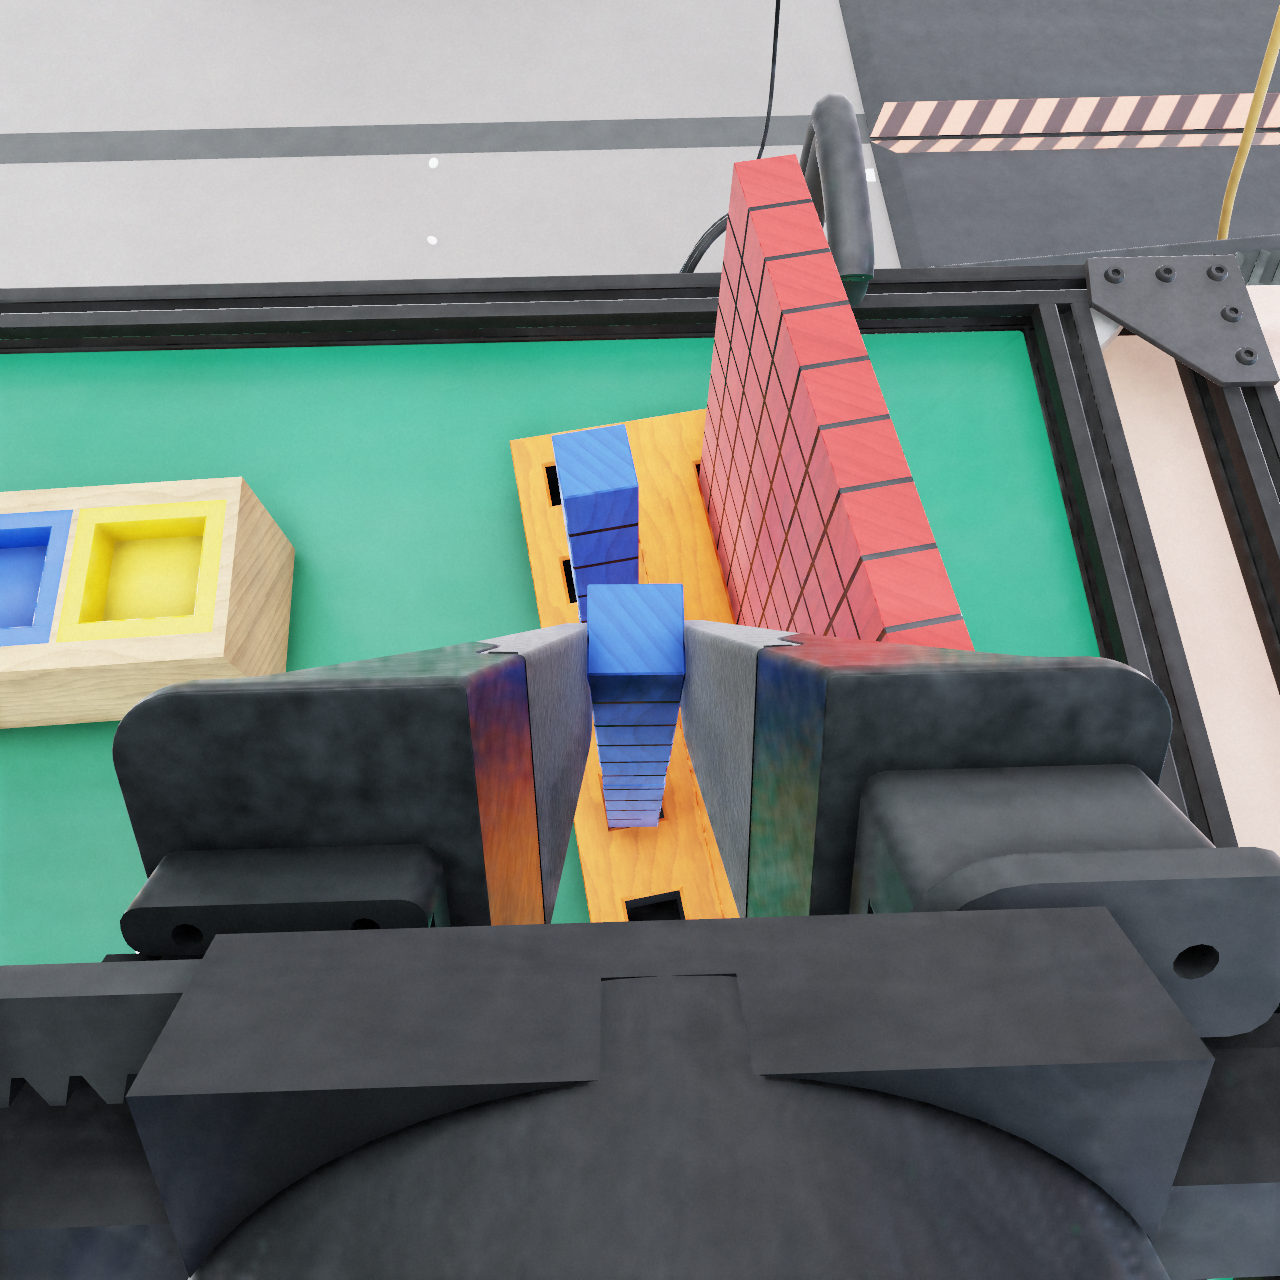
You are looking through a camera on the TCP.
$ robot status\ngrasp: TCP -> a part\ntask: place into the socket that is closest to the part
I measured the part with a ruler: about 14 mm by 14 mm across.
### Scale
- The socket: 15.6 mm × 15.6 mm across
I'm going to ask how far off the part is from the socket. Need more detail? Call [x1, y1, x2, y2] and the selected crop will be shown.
[550, 730, 700, 880]
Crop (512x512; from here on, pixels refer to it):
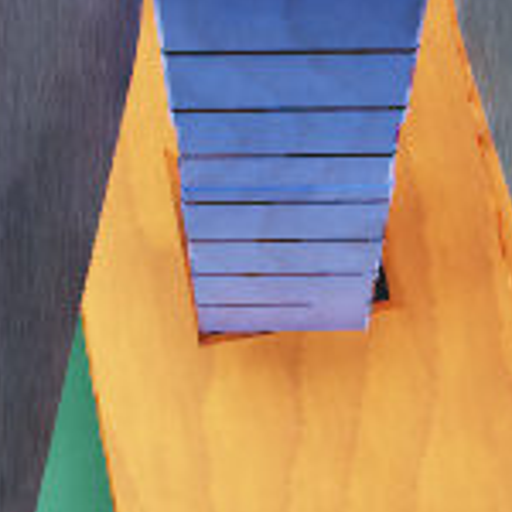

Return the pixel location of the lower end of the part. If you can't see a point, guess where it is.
(282,247)

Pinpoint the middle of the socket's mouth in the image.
(282,225)

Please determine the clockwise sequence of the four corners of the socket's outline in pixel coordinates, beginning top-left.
(170,150), (358,114), (397,301), (205,339)

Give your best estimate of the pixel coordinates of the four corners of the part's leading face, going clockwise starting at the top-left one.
(199,166), (364,164), (367,330), (199,332)

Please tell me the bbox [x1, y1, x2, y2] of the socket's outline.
[170, 114, 397, 339]

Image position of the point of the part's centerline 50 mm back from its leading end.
(285,118)

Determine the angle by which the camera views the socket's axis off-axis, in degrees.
13°

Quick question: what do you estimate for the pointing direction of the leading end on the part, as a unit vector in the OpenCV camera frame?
[-0.01, 0.35, 0.94]

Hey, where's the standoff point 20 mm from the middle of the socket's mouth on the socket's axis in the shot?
(281,168)

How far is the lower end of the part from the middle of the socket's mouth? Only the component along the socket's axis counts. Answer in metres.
Unclear from nearly end-on: about 0.000 to 0.011 m. A look from the side would settle it.

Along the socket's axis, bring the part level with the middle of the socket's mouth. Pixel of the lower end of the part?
(283,249)

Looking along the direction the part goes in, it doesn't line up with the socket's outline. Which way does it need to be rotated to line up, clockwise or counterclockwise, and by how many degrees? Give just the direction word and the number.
counterclockwise 10

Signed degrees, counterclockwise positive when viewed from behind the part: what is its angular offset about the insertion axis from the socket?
-10

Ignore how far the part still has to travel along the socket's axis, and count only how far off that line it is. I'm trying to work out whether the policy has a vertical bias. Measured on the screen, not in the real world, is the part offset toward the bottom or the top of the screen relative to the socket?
Bottom

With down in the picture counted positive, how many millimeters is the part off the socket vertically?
2 mm

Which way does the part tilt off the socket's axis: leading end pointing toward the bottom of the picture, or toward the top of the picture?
Up

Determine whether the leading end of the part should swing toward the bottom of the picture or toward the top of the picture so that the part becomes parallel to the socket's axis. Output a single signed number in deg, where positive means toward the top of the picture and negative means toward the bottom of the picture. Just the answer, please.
-2

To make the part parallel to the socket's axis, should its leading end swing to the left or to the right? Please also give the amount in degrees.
Right, 1°
